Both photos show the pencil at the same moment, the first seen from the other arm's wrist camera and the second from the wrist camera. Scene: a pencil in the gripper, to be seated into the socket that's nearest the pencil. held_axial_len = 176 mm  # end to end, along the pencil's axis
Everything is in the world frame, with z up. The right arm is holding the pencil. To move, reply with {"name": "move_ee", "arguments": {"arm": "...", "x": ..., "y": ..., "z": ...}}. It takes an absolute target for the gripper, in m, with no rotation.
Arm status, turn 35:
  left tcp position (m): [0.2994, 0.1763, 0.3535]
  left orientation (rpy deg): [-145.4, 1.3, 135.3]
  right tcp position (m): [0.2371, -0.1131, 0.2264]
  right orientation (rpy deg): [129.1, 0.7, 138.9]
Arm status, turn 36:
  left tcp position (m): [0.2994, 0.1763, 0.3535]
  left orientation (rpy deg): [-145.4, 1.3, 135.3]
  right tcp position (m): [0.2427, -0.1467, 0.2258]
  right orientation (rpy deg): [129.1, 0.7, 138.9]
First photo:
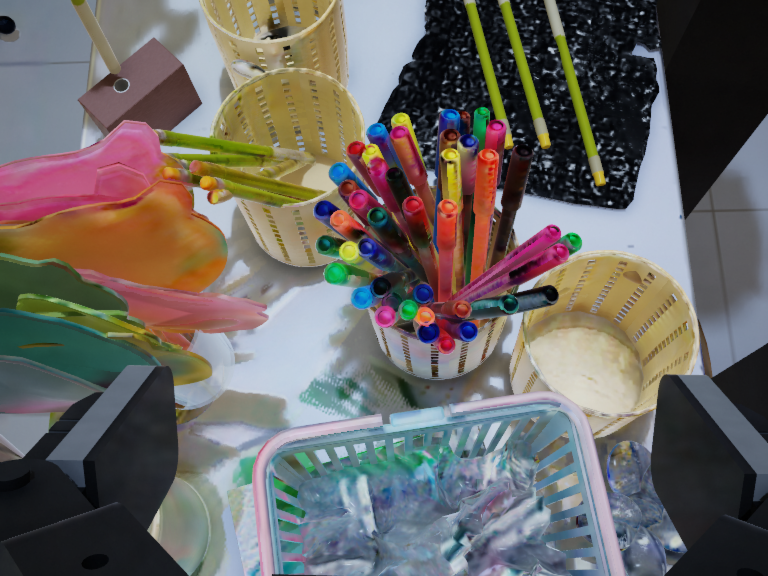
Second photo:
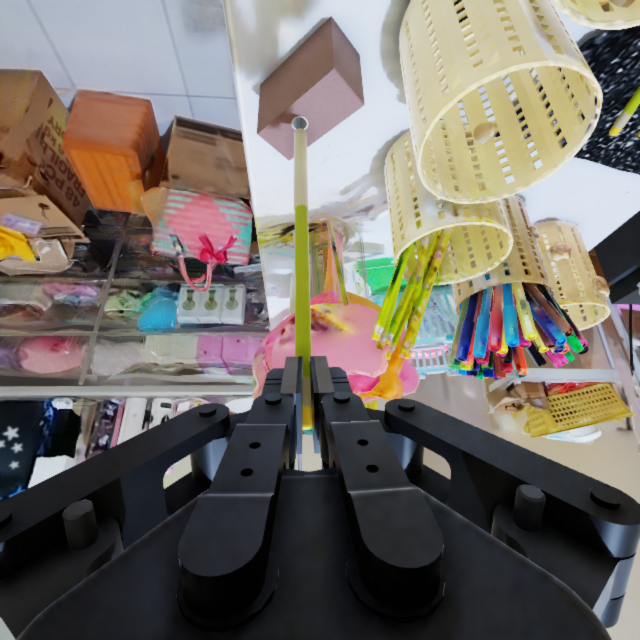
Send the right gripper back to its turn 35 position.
{"name": "move_ee", "arguments": {"arm": "right", "x": 0.2371, "y": -0.1131, "z": 0.2264}}
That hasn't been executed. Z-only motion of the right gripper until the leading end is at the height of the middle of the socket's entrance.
{"name": "move_ee", "arguments": {"arm": "right", "x": 0.2427, "y": -0.1467, "z": 0.2144}}
